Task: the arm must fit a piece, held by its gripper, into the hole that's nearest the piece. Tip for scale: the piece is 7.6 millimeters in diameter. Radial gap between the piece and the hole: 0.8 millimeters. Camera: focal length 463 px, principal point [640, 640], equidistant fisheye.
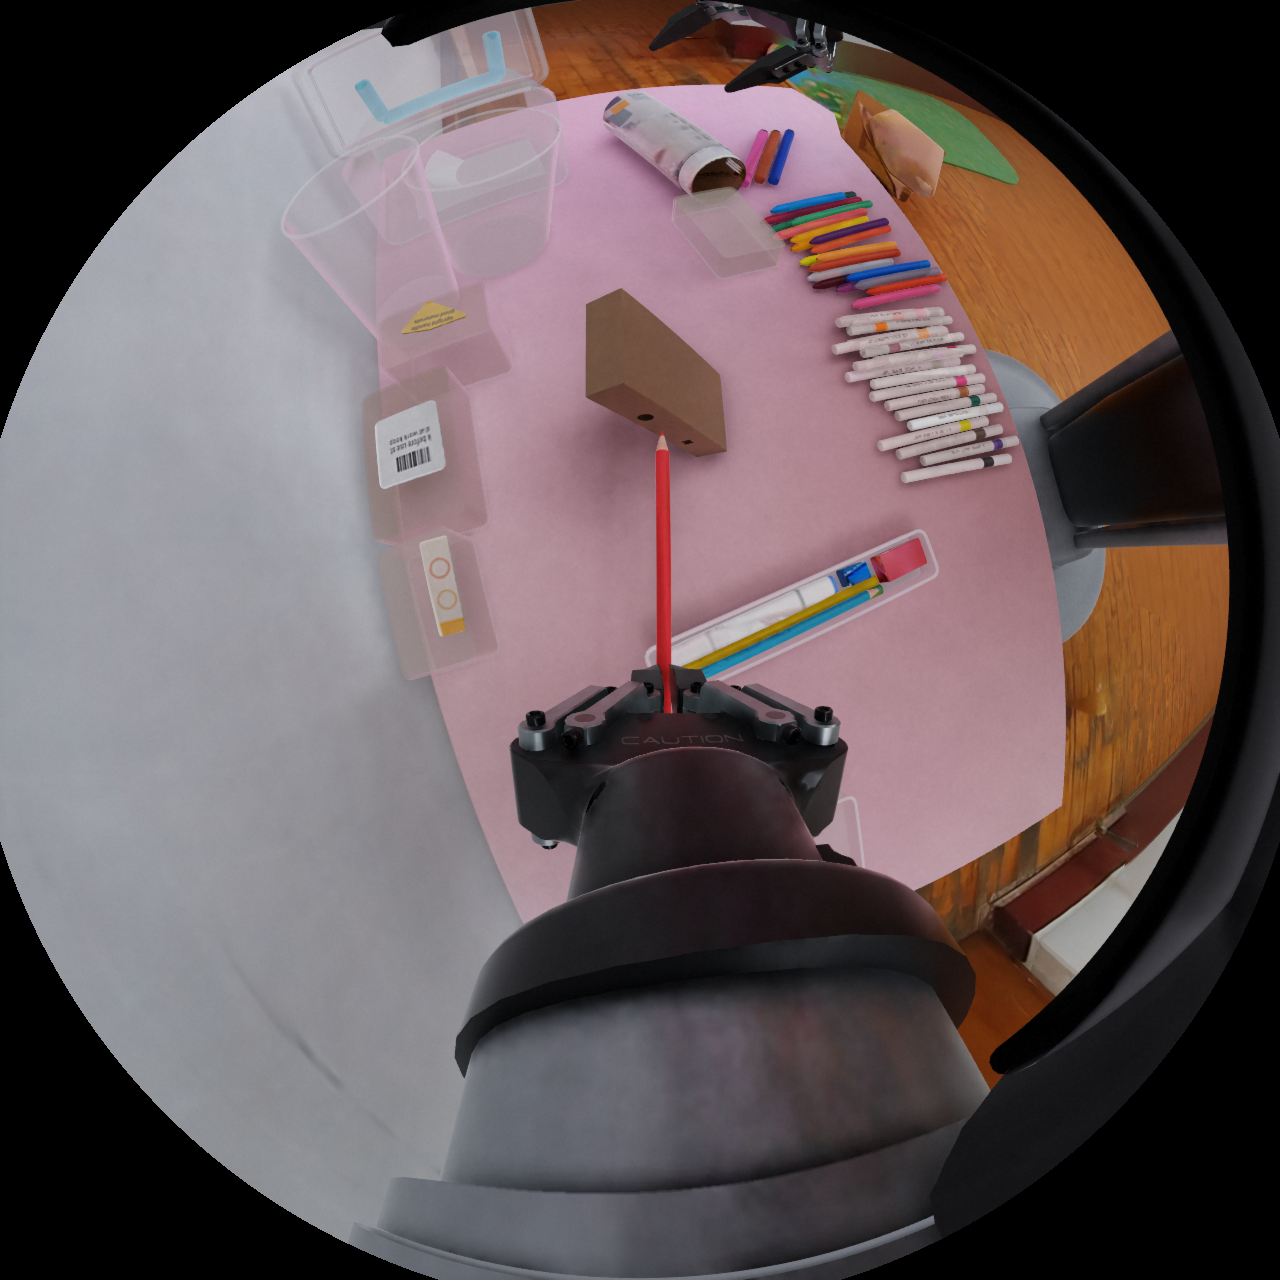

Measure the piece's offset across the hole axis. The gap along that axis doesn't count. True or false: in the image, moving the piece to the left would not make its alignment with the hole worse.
True
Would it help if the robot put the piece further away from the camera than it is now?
Yes
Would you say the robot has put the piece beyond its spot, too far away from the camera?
No
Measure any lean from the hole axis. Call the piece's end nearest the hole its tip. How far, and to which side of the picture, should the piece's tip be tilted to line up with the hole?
2° to the left
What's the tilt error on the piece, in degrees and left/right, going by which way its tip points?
2° right
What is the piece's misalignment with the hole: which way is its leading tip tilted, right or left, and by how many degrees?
Right, 2 degrees
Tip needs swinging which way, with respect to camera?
Toward the camera.
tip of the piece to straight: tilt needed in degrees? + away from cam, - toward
-5°
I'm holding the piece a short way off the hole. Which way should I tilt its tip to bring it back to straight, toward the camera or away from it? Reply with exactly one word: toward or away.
toward
